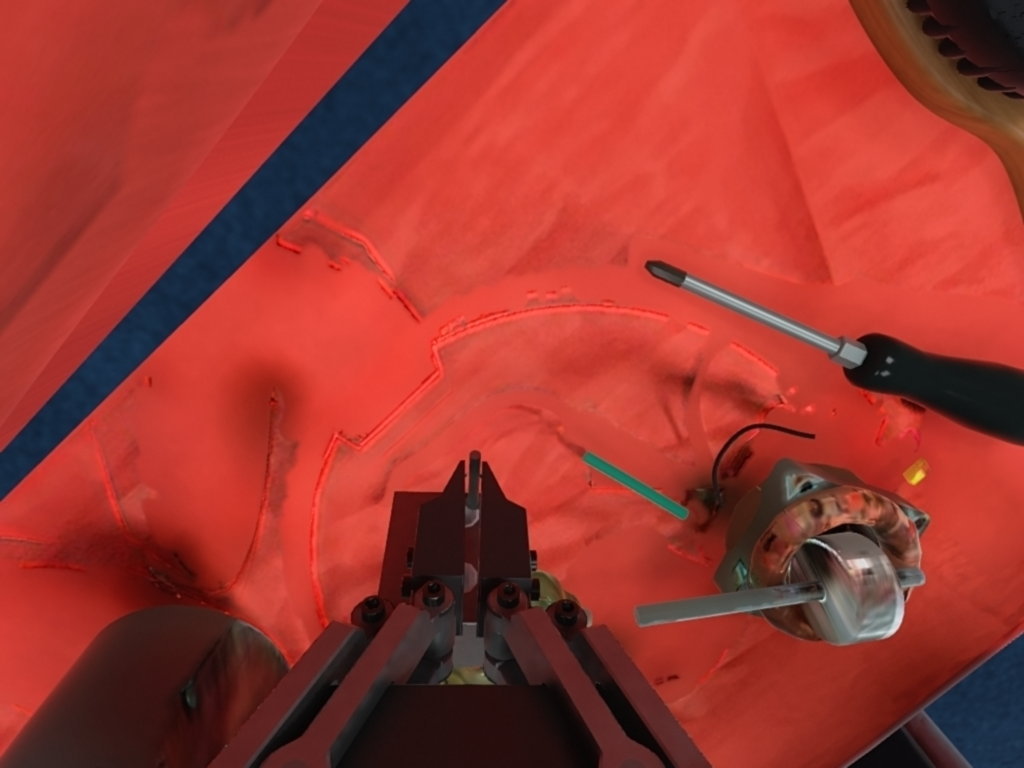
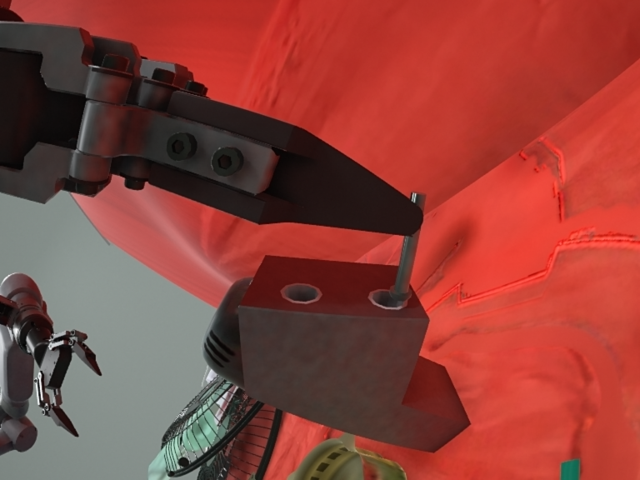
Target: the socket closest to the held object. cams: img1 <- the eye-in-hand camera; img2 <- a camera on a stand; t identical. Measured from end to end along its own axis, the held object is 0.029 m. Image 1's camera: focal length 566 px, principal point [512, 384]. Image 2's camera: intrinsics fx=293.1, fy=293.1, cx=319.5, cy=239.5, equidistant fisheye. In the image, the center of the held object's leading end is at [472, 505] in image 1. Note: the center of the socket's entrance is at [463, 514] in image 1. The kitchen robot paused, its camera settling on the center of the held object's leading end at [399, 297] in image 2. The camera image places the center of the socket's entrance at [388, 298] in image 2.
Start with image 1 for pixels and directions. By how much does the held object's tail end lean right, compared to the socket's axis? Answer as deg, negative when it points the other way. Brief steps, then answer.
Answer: Leading end at [472, 505]
20 mm back along its center line: [474, 471]
If it were straight, that would be at [473, 471]
The difference has a component of 0.7 px right
At about 2.96 px/mm, that's 0.7 / 2.96 = 0.2 mm
Its tail end leans asin(0.2 / 20) = 1° that way, so its leading end points left
=> +1

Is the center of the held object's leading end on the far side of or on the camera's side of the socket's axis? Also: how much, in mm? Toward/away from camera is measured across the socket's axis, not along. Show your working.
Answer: Image 1: leading end at [472, 505], socket at [463, 514]
Image 2: leading end at [399, 297], socket at [388, 298]
Let g be the gap along the axis, d the offset away from image 1's camera, and s the offset to the right in image 1
s ≈ 3.5 mm
In image 1 it looks 2.9 mm out along the axis: 0.56 g + 0.83 d - 0.01 s = 2.9
In image 2 it looks 0.8 mm out along the axis: 0.88 g + 0.14 d - 0.45 s = 0.8
Solving: g = 2.4 mm, d = 1.9 mm
=> Far side, 1.9 mm

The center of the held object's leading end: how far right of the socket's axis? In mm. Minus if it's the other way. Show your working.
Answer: Leading end at [472, 505], socket at [463, 514]
Gap along the axis ≈ 2.3 mm
Pushed straight in, it lands at [472, 509]
Its miss has a component of 9.6 px right
Scale that way ≈ 2.75 px/mm
Offset = 9.6 / 2.75 = 3.5 mm
=> +3.5
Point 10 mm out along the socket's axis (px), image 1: [463, 497]
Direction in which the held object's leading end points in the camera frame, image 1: [-0.07, 0.73, 0.68]
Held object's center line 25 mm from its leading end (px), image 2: [416, 208]
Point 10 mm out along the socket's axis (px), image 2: [394, 266]
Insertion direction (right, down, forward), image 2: [-0.08, 0.95, 0.31]
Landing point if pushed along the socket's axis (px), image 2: [397, 305]
